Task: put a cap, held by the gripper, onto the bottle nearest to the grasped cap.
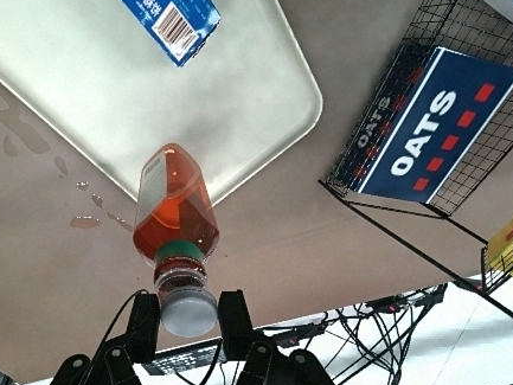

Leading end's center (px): (189, 307)
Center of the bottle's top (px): (182, 302)
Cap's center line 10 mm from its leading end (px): (189, 317)
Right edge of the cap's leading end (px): (217, 305)
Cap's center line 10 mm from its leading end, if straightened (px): (190, 318)
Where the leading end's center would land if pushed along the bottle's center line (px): (188, 300)
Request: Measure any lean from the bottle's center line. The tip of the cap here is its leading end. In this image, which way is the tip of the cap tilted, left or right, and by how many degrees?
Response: Right, 4 degrees
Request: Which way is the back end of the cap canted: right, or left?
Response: It's canted left.
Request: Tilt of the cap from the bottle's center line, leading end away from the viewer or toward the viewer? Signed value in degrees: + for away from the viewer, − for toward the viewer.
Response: 4
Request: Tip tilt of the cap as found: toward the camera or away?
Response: As found, the tip is tilted 4° away from the camera.
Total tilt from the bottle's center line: 6 deg
